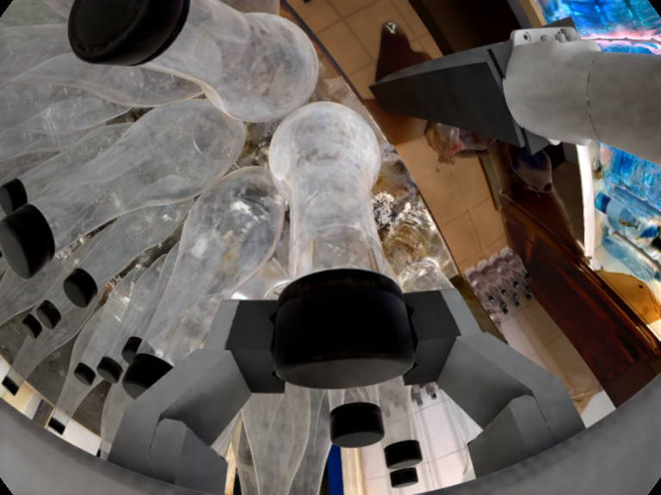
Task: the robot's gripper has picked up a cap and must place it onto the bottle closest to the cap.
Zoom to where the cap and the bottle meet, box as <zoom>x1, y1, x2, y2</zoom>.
<zoom>210, 230, 420, 440</zoom>
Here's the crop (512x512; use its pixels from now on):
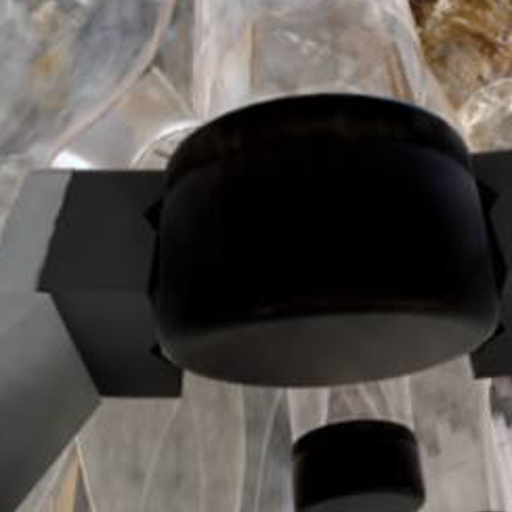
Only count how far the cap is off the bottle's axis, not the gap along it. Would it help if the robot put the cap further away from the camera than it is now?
Yes
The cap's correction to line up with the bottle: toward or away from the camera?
Away
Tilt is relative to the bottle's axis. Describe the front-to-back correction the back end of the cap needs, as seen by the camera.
Leaning toward the camera
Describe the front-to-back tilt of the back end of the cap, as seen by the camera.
Leaning away from the camera
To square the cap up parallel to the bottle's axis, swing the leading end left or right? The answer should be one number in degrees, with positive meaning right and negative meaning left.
-2
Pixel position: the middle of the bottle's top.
[318, 162]
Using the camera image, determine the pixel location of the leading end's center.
[318, 182]
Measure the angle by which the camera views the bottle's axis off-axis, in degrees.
40
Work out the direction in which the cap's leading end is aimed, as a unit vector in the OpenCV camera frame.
[-0.04, -0.76, 0.65]
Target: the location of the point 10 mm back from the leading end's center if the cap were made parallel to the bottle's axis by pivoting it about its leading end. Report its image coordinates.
[325, 257]
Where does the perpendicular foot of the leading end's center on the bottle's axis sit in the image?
[322, 204]
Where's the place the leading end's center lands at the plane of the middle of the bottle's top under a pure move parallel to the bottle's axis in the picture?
[313, 141]
